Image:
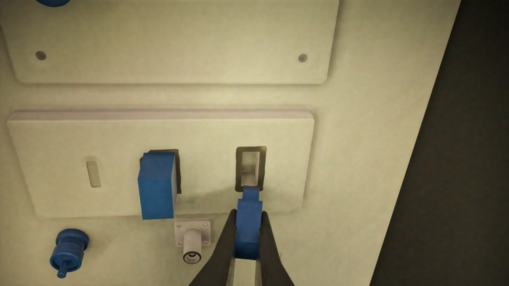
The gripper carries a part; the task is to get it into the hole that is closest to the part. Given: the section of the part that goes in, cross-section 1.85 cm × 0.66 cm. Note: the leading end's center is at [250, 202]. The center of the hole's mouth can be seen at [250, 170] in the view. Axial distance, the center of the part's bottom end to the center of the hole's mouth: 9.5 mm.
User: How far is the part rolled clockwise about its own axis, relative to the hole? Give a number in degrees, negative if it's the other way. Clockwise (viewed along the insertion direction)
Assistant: +2
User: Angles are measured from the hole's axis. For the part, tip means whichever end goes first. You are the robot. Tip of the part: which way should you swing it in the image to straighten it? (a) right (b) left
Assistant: b
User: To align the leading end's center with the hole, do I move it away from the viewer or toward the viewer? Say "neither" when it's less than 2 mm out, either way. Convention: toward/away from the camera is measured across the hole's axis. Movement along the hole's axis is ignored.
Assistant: Toward
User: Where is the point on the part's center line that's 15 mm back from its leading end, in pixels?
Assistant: [247, 229]
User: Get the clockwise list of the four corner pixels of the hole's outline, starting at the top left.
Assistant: [242, 151], [260, 151], [257, 187], [240, 187]
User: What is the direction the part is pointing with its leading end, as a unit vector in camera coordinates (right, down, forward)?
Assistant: [0.06, -0.58, 0.81]
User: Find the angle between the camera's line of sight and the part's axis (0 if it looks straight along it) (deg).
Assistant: 44
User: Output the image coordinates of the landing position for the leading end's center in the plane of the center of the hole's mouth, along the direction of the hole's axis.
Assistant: [248, 187]
